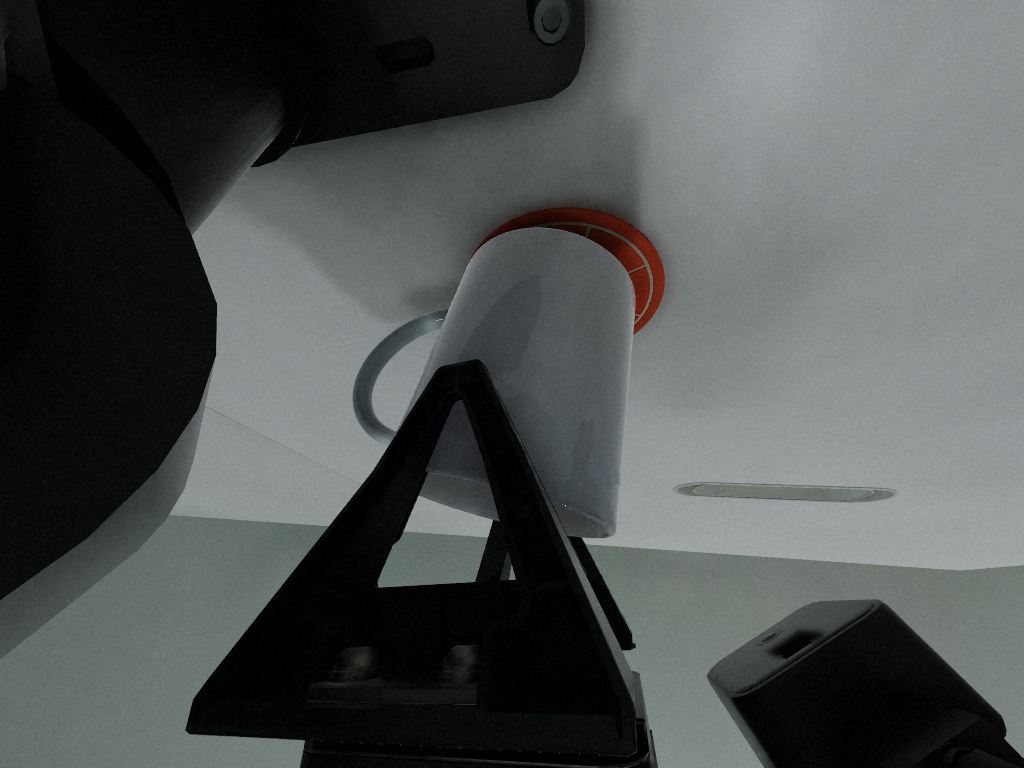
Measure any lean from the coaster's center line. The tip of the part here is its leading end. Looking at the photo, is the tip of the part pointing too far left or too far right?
It's pointing too far right.

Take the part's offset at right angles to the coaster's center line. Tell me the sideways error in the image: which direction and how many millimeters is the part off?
Left, 6.1 mm

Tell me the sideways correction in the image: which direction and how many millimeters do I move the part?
Right, 6.1 mm

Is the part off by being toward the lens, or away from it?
Toward the lens, 12.7 mm.

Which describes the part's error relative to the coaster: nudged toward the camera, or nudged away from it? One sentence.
It's nudged toward the camera.

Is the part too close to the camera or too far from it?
Too close

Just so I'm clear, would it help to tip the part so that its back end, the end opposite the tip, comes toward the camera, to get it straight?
Yes
